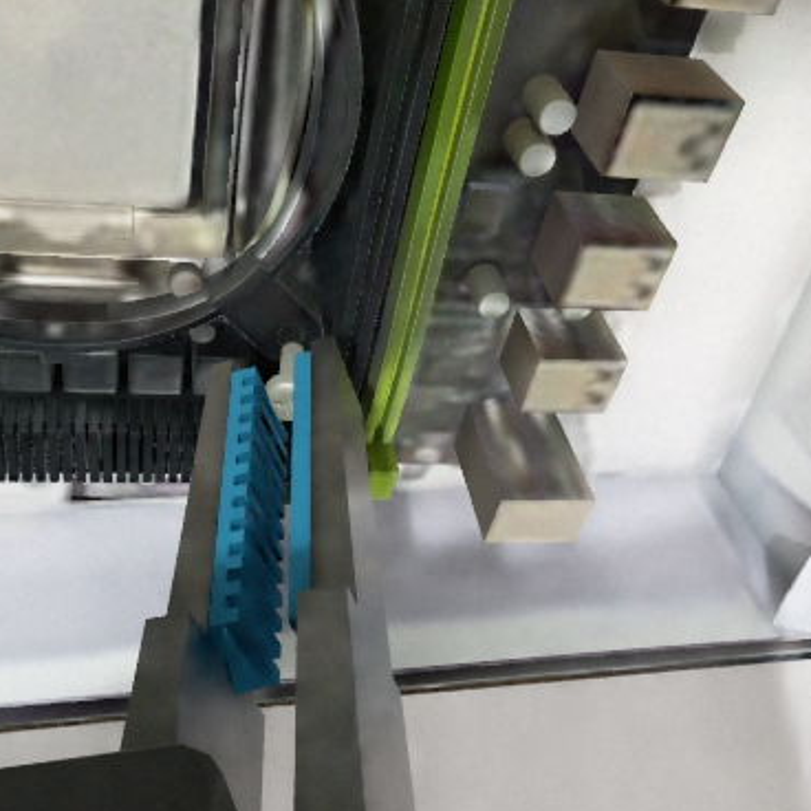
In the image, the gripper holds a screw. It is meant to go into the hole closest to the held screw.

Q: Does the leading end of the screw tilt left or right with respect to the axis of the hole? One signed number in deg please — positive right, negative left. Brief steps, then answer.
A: Leading end at (293, 350)
10 mm back along its center line: (290, 384)
If it were straight, that would be at (299, 388)
The difference has a component of 8.6 px left
At about 6.03 px/mm, that's 8.6 / 6.03 = 1.4 mm
Its back end leans asin(1.4 / 10) = 8° that way, so its leading end points right
Answer: 8

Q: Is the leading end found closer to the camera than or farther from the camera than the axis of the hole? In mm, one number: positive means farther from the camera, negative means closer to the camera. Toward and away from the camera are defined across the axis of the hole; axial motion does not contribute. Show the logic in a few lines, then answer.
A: Leading end at (293, 350), hole at (290, 336)
Gap along the axis ≈ 1.5 mm
Pushed straight in, it lands at (292, 344)
Its miss has a component of 8.5 px farther from the camera
Scale that way ≈ 4.43 px/mm
Offset = 8.5 / 4.43 = 1.9 mm
Answer: 1.9

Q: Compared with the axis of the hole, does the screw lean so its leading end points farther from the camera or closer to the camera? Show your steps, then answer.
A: Leading end at (293, 350)
10 mm back along its center line: (290, 384)
If it were straight, that would be at (299, 388)
The difference has a component of 4.4 px closer to the camera
At about 4.45 px/mm, that's 4.4 / 4.45 = 1.0 mm
Its back end leans asin(1.0 / 10) = 6° that way, so its leading end points farther from the camera
Answer: farther

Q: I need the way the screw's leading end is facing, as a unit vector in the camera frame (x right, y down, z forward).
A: [0.04, -0.62, 0.79]

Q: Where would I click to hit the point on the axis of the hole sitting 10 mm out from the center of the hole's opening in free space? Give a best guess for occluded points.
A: (296, 374)

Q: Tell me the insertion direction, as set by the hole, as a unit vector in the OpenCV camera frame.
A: [-0.11, -0.67, 0.73]
